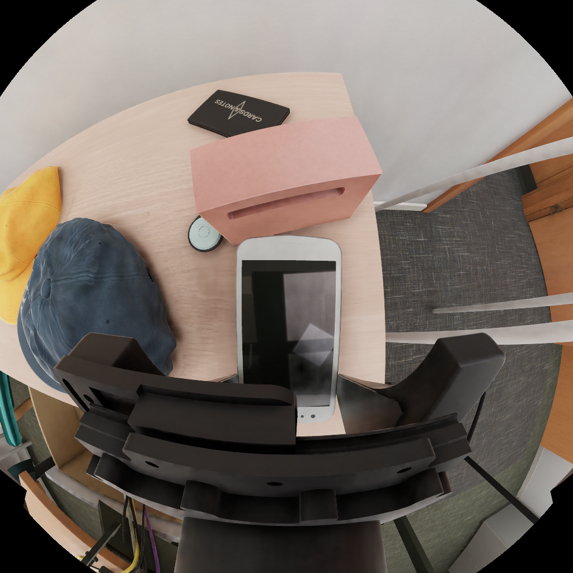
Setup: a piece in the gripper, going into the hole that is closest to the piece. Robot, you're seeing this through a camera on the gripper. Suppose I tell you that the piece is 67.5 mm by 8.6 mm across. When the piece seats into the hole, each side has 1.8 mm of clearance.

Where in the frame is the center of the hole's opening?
(286,202)

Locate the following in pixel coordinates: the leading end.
(289,234)

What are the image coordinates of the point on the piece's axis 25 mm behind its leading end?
(288,274)

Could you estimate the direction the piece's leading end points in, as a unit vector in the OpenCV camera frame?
[0.01, -1.00, -0.03]

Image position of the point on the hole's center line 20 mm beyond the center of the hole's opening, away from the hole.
(294,233)

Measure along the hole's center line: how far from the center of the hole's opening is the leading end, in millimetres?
15.3 mm

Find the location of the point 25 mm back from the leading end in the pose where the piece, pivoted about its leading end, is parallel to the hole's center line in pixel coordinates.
(298,272)

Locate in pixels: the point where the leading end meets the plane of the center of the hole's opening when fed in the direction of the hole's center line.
(283,212)

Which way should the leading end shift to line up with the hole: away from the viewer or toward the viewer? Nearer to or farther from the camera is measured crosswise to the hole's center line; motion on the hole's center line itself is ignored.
Toward

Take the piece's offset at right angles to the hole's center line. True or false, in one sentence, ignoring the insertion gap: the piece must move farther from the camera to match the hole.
False, it must not move farther from the camera.

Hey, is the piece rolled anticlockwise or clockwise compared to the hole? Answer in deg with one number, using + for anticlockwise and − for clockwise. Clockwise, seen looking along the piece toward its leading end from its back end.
-0.3

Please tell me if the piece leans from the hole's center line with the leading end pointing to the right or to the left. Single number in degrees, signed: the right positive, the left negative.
14.3

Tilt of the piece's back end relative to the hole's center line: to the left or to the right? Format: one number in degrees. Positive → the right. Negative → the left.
-14.3

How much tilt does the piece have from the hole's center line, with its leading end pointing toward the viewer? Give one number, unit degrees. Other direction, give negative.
3.3
